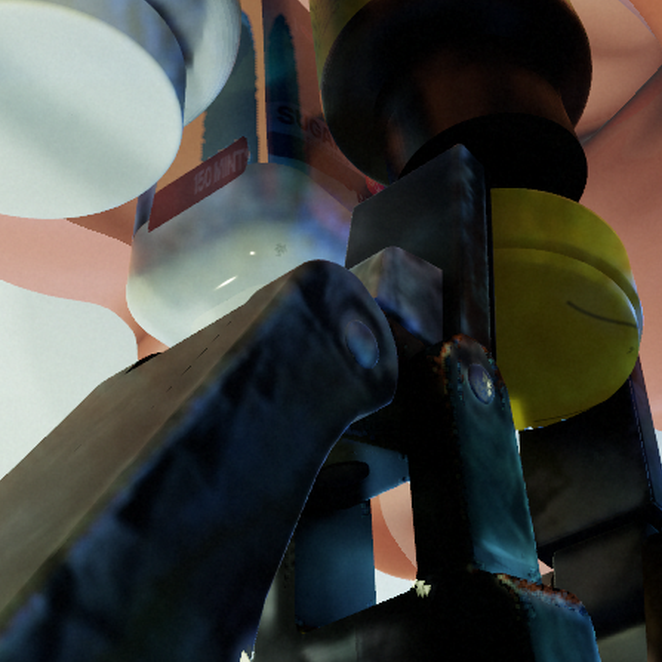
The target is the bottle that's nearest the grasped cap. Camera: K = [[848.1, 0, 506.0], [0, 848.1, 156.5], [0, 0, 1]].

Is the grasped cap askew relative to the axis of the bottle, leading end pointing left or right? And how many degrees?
Right, 11°
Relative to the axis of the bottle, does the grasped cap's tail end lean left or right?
Left
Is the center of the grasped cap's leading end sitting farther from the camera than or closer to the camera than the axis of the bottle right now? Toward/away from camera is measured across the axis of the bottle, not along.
Farther
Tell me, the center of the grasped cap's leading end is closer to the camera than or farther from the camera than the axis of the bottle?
Farther
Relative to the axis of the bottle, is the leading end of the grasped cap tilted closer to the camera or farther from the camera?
Farther
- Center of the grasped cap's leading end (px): [506, 282]
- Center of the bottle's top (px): [492, 190]
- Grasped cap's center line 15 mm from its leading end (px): [509, 357]
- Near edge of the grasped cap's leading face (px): [479, 190]
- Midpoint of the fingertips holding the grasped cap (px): [502, 264]
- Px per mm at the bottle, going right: 6.3
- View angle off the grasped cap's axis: 47°
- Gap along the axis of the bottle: 9.1 mm
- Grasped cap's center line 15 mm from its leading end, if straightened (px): [529, 359]
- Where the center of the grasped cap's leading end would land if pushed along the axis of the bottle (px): [493, 242]
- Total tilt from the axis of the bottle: 12°
